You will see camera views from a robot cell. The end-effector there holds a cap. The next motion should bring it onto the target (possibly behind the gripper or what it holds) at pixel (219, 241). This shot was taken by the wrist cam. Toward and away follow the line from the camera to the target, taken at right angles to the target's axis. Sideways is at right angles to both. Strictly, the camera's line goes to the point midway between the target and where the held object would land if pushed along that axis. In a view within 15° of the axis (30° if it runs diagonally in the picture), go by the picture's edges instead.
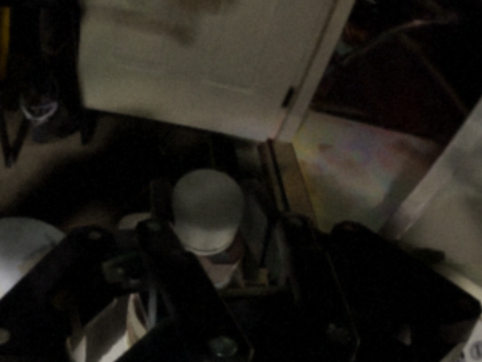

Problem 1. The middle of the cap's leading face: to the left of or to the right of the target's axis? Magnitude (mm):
left, 10.7 mm
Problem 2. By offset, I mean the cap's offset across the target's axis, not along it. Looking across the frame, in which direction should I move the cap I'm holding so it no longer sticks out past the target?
To the right.
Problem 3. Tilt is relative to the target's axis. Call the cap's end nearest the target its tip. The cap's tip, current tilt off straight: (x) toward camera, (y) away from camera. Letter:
y
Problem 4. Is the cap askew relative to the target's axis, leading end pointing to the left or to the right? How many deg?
right, 2°
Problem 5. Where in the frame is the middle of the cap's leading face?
(202, 223)
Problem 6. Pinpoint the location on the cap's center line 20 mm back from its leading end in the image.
(210, 198)
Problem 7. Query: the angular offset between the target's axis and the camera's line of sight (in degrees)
38°
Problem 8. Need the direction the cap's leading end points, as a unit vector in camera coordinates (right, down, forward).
[-0.04, 0.54, 0.84]
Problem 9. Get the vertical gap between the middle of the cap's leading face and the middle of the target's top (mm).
9.9 mm
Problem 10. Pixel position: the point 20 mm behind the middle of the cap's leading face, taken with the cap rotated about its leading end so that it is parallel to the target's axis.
(214, 193)
